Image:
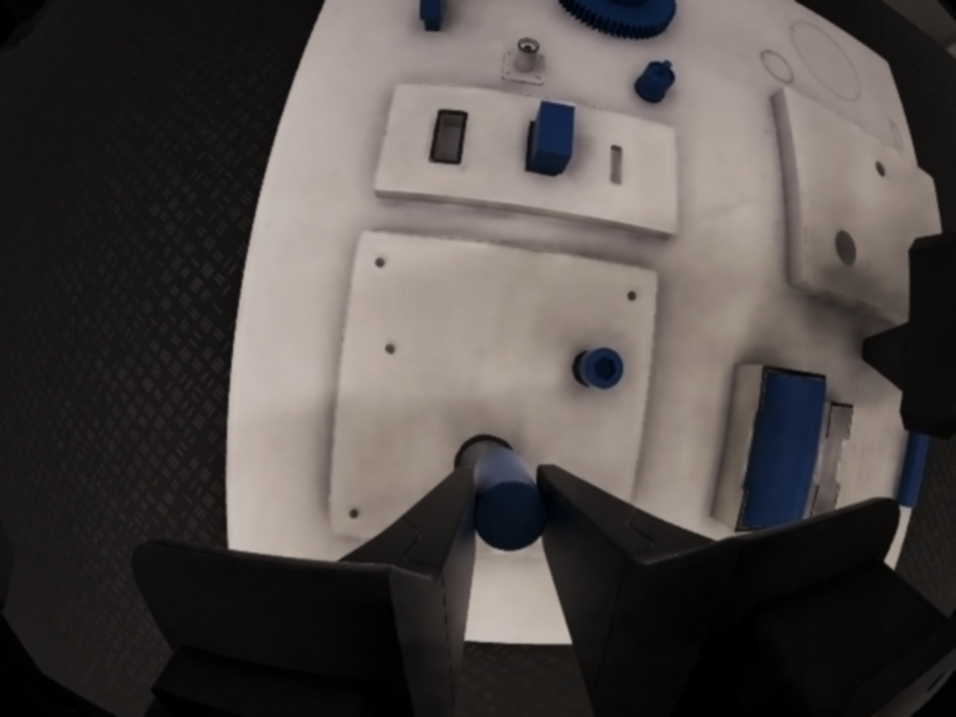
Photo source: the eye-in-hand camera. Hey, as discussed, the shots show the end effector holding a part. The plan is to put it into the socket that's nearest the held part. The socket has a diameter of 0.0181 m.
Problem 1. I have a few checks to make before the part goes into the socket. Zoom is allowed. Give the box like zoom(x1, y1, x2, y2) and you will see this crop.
zoom(400, 390, 580, 570)
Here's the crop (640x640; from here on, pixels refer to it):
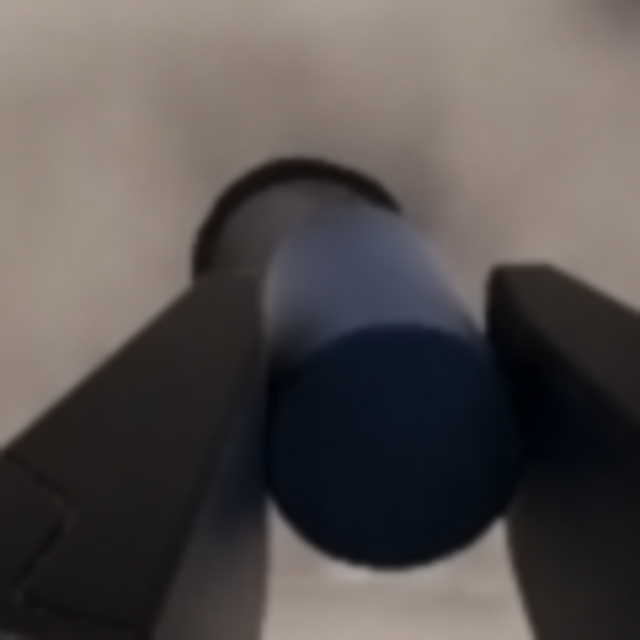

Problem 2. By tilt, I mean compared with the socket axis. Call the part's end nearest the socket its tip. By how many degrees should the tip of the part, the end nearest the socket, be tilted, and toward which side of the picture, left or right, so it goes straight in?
1.7° to the left

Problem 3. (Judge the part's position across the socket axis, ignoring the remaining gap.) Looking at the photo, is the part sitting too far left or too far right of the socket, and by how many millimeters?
Too far right, 3.8 mm

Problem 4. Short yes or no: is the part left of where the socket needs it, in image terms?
No

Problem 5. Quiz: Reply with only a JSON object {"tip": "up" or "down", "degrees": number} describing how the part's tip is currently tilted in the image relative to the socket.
{"tip": "down", "degrees": 2.8}

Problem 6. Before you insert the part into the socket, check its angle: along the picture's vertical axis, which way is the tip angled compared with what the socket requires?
Down

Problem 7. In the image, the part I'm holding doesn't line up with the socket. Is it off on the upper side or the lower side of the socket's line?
upper

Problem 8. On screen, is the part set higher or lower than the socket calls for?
higher
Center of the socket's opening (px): [306, 270]
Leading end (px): [354, 288]
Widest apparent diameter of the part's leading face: 177 px
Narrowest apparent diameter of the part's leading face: 169 px
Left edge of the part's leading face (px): [265, 289]
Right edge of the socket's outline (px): [400, 269]
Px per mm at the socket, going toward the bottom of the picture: 9.9
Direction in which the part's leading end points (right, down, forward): [0.00, 0.05, 1.00]

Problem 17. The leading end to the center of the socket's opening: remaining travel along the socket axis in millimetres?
Unclear from nearly end-on: about 5 to 21 mm. A side view would settle it.
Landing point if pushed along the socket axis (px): [345, 262]
